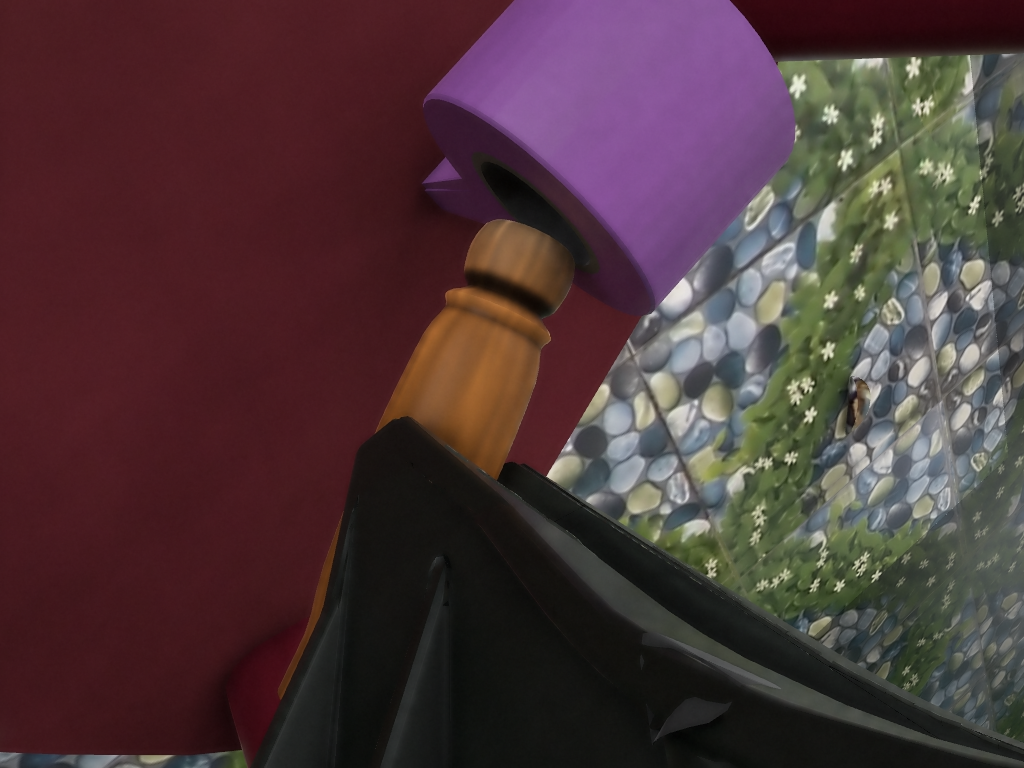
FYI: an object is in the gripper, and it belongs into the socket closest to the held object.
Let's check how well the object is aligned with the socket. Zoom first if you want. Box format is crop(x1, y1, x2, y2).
crop(290, 50, 650, 410)
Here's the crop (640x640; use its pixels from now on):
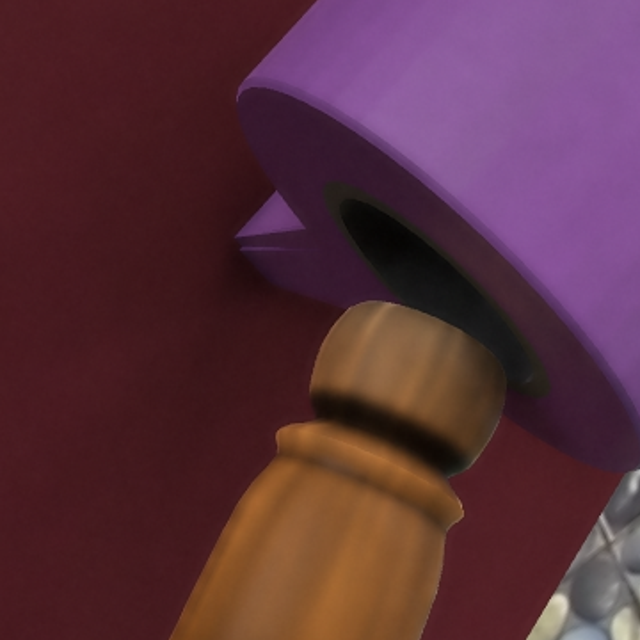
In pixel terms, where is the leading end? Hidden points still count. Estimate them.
(431, 338)
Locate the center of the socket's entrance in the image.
(435, 294)
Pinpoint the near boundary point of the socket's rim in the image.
(456, 269)
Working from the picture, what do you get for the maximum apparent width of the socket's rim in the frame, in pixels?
262 px
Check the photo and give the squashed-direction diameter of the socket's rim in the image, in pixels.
59 px
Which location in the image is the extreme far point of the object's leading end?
(415, 358)
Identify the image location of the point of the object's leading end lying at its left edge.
(350, 298)
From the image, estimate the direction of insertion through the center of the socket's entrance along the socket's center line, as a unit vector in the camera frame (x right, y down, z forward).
[0.67, -0.75, 0.04]
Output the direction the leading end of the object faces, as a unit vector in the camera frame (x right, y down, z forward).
[0.40, -0.91, 0.11]
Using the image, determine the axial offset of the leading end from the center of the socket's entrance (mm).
2 mm
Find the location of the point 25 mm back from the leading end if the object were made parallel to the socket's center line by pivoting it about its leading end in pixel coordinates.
(256, 532)
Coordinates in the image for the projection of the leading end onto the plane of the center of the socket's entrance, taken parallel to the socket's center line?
(447, 320)
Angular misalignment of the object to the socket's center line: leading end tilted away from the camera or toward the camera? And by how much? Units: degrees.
Away, 7°
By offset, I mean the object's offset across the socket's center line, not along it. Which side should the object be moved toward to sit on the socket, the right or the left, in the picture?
left
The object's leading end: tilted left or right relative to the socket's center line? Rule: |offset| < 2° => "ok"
Left
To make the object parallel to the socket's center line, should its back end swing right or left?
Left
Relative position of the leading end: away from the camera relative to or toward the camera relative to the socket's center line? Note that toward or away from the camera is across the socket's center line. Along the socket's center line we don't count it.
Away
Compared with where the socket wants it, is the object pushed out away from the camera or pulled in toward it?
Pushed out
